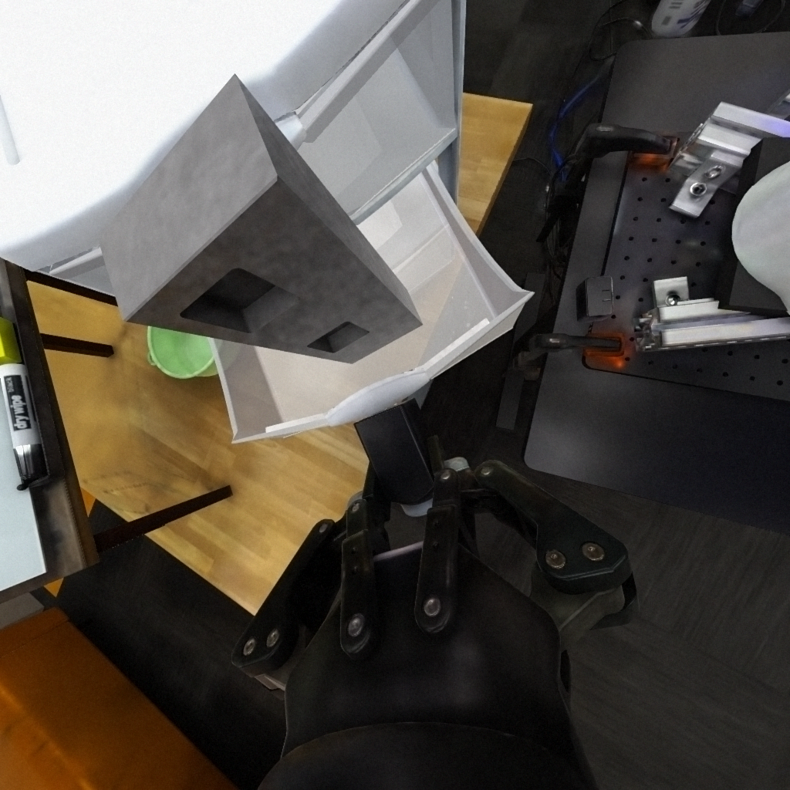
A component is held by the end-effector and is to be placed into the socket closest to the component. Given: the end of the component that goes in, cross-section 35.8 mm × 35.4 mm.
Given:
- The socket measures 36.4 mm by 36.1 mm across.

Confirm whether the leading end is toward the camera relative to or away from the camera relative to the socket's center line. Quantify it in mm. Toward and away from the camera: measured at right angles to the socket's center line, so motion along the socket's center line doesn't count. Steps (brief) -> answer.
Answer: Leading end at (385, 409), socket at (339, 338)
Gap along the axis ≈ 62.4 mm
Pushed straight in, it lands at (350, 326)
Its miss has a component of 7.7 px toward the camera
Scale that way ≈ 0.58 px/mm
Offset = 7.7 / 0.58 = 13.3 mm
Answer: Toward, 13.3 mm
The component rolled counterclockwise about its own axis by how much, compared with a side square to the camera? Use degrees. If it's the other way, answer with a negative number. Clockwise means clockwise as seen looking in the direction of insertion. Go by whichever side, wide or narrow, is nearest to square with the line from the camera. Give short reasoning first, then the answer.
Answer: Across its leading end, its midline runs from (363, 418) to (409, 399)
Square to the camera, that would run from (360, 419) to (410, 399)
So it's rolled about 21° counterclockwise
Answer: 21
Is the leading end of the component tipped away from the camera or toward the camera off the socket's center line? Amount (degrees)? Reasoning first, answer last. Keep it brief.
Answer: If it were straight, the component would be seen about 85° from end-on
It's seen about 91° from end-on
Its tail end leans 91 - 85 = 6° away from the camera, so its leading end points toward the camera
Answer: Toward, 6 degrees
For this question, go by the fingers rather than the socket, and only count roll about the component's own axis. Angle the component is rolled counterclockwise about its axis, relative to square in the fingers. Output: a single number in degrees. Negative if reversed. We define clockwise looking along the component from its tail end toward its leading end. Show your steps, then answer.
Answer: Across its leading end, its midline runs from (363, 418) to (409, 399)
Square in the fingers, that would run from (361, 419) to (410, 399)
So it's rolled about 8° counterclockwise
Answer: 8
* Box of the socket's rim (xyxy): [305, 320, 370, 353]
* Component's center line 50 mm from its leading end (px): (414, 479)
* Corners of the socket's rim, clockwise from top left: (305, 346), (347, 320), (370, 332), (334, 353)
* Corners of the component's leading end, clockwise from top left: (351, 424), (372, 414), (415, 396), (402, 403)
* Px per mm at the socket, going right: 1.4
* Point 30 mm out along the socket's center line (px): (355, 375)
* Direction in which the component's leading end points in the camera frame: [-0.38, -0.92, 0.01]
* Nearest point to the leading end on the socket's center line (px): (372, 416)
